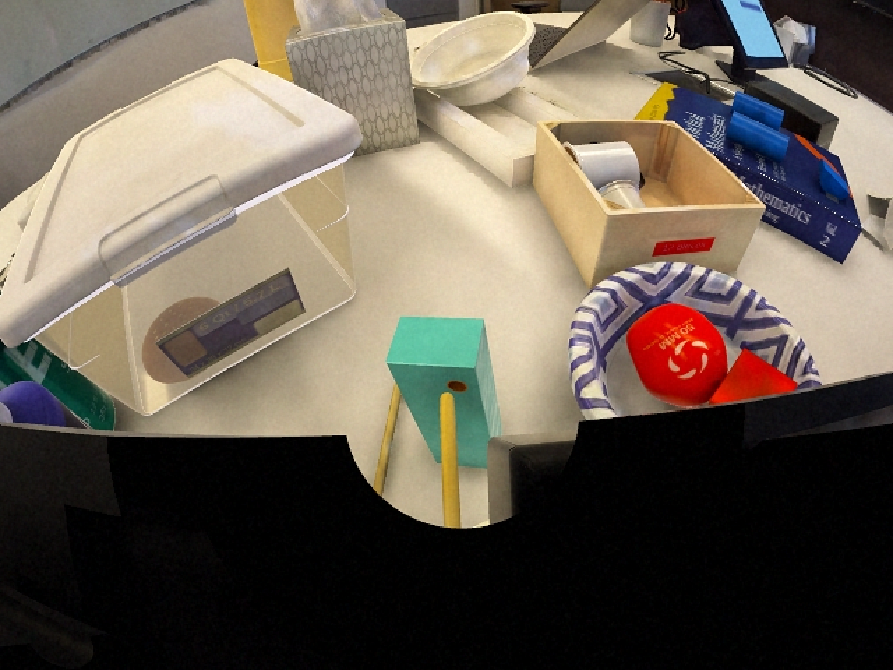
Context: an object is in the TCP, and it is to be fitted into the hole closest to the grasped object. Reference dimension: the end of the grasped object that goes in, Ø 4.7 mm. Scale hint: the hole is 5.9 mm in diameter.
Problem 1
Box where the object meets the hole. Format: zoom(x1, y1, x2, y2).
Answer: zoom(390, 330, 540, 480)
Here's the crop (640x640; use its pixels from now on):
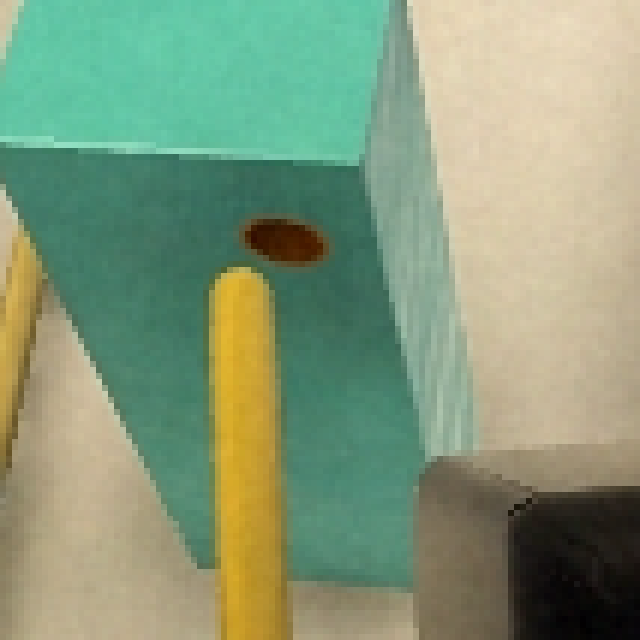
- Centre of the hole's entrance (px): (284, 242)
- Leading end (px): (240, 279)
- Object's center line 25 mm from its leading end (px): (253, 589)
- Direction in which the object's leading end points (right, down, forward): [-0.03, -0.78, 0.62]
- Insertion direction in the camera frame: [0.19, -0.77, 0.60]
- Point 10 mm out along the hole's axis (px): (261, 351)
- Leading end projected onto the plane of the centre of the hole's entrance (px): (256, 208)
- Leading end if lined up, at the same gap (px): (269, 312)

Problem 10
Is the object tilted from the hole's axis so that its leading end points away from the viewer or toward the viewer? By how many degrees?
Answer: Away, 2 degrees

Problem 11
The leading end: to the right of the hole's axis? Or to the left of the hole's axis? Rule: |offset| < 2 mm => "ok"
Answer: Left

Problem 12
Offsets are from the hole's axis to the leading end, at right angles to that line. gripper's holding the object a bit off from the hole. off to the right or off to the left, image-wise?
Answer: to the left

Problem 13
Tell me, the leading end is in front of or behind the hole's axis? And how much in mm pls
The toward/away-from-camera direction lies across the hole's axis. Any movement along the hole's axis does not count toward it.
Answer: In front, 4.1 mm

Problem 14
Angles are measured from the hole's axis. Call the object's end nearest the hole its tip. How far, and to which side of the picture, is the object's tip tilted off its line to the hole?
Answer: 13° to the left

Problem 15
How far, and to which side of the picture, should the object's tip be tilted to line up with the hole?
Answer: 13° to the right
